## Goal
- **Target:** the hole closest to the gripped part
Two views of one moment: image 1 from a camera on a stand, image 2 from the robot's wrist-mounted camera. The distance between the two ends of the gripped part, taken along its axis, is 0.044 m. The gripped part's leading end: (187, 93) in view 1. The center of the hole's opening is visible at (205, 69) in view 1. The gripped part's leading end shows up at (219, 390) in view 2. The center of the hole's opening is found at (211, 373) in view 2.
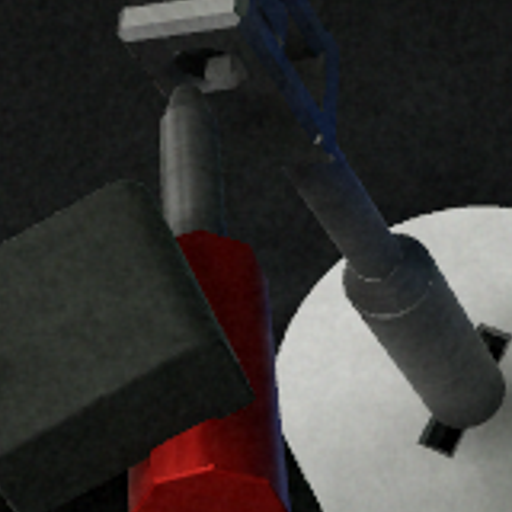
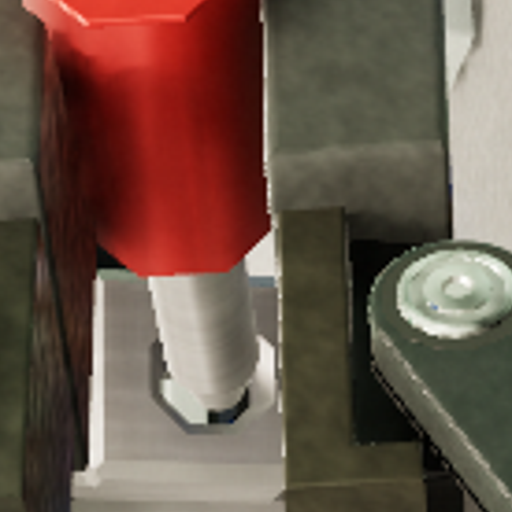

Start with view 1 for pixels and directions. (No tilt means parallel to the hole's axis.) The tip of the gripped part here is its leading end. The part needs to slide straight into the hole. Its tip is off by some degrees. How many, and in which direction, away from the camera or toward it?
19.8 degrees, away from the camera.
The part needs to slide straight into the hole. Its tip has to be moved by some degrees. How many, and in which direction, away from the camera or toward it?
19.8 degrees, toward the camera.
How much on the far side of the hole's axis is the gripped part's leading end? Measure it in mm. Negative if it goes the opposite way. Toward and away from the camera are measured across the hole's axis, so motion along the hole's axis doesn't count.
1
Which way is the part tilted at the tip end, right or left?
Left
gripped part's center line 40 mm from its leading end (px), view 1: (207, 472)
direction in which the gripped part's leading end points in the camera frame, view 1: [0.01, -0.64, 0.77]
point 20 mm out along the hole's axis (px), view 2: (290, 277)
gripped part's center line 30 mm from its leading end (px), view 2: (165, 96)
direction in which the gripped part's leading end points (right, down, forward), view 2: [0.08, 0.46, 0.89]
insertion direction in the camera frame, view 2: [-0.20, 0.24, 0.95]
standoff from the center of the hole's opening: 2 mm
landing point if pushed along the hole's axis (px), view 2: (211, 400)
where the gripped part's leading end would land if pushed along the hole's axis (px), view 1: (189, 70)
